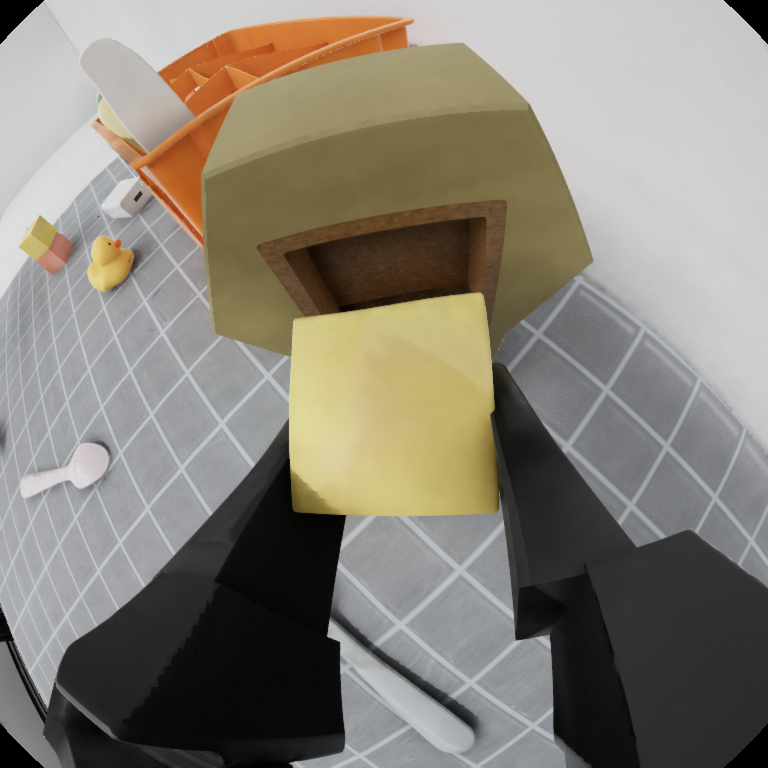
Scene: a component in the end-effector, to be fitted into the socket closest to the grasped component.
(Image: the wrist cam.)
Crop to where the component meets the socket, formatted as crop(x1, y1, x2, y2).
crop(220, 90, 660, 530)
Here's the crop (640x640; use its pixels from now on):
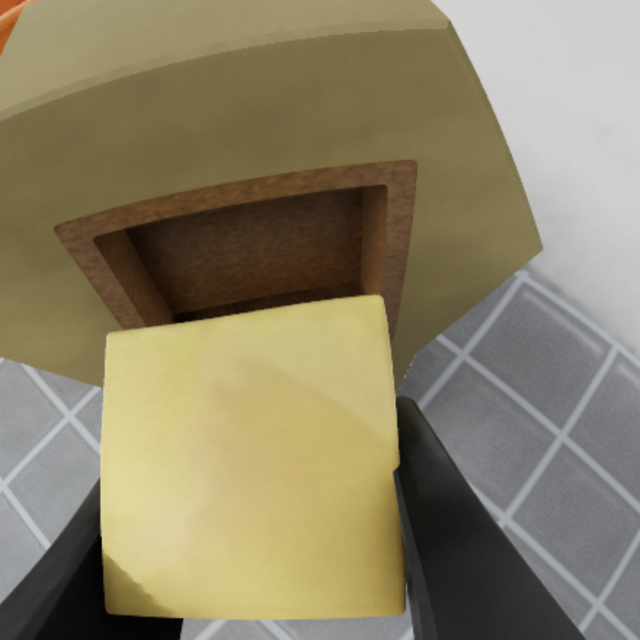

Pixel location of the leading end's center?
[270, 356]

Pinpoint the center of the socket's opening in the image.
[262, 291]

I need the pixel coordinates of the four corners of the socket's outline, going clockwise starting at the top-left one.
[90, 238], [395, 176], [375, 334], [175, 371]

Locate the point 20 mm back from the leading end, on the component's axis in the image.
[277, 493]

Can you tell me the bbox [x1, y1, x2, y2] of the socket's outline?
[90, 176, 395, 371]

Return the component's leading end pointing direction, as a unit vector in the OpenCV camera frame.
[-0.03, -0.98, 0.20]

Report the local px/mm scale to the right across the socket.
6.4

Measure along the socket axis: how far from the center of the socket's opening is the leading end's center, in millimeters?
11.5 mm

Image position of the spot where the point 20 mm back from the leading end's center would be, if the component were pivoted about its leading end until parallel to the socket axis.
[292, 489]

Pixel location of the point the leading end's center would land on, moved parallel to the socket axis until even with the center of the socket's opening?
[259, 292]

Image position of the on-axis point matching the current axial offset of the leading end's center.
[273, 355]

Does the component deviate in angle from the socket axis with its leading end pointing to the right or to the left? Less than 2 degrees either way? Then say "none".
right

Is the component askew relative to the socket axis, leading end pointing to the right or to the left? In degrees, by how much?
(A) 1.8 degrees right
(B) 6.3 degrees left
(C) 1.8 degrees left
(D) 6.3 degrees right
D

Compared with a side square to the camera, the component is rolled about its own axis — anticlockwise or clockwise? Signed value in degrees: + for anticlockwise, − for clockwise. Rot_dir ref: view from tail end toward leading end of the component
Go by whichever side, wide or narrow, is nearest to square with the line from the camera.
11.7

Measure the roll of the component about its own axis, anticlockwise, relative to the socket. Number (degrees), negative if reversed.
7.2

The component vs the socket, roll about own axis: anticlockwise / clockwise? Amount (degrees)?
7.2 degrees anticlockwise

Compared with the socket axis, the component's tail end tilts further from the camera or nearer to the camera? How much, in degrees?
8.2 degrees further

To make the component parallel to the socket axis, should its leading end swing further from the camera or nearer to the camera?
further

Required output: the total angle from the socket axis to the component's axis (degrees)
10.3
